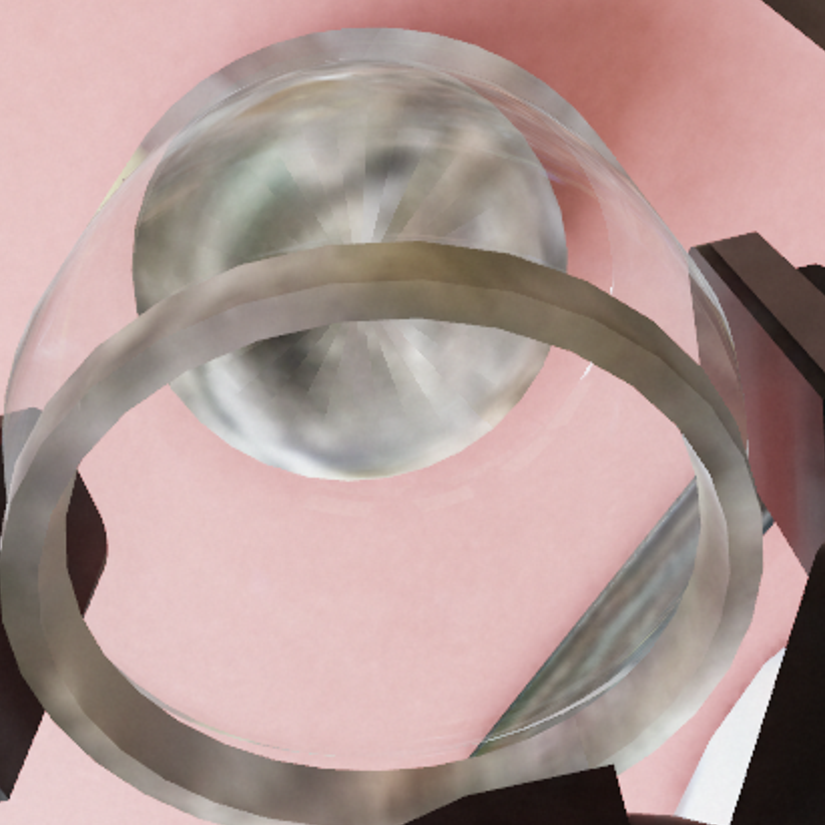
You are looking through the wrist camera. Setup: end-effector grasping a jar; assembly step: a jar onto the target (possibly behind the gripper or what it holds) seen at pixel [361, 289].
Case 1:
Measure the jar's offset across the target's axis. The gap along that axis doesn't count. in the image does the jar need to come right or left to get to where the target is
left
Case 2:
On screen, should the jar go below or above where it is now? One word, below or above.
below
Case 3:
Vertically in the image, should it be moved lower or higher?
Lower
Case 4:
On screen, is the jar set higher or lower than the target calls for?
higher
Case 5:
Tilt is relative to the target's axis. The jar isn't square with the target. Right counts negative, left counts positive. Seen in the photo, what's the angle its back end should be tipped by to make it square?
-3.3°
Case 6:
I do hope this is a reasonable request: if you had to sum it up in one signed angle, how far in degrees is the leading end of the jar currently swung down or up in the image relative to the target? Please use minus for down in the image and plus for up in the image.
+13.4°
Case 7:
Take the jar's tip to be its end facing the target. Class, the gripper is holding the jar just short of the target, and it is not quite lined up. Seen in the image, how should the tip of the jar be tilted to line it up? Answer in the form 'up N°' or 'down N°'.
down 13.4°
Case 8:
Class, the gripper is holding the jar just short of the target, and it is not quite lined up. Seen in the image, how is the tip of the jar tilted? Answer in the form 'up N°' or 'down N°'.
up 13.4°
